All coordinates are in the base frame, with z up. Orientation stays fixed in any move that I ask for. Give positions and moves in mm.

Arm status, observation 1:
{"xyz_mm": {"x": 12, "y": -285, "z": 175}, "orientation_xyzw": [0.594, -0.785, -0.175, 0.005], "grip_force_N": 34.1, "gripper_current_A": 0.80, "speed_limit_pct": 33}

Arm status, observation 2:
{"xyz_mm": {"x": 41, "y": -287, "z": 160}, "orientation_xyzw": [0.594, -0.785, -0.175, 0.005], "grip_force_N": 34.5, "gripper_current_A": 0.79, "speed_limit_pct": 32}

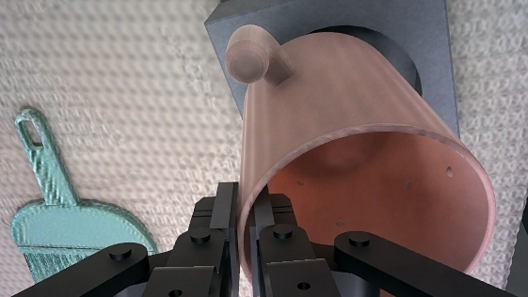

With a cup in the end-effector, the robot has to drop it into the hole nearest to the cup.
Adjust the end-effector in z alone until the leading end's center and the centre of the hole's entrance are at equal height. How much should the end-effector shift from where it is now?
{"x": 0, "y": 0, "z": -9}
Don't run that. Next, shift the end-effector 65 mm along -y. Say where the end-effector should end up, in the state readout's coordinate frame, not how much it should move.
{"x": 41, "y": -352, "z": 160}
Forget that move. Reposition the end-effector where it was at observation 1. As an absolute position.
{"x": 12, "y": -285, "z": 175}
